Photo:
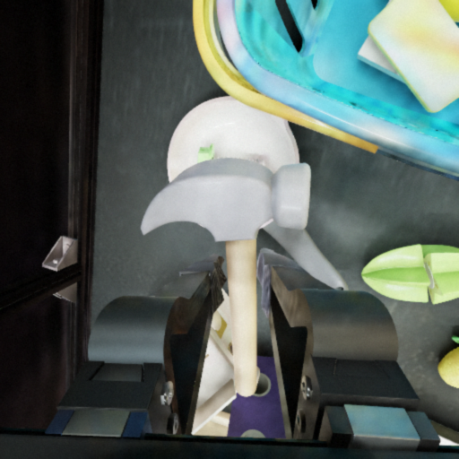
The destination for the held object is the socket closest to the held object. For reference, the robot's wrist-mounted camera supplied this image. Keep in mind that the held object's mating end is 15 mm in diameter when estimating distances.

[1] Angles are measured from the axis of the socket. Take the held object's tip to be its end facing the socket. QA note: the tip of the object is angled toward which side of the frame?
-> Left

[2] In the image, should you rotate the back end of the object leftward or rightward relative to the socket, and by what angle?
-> Leftward, 2°

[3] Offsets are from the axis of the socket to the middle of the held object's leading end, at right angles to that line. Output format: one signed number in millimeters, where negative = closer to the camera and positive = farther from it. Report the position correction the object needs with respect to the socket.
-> -8.0
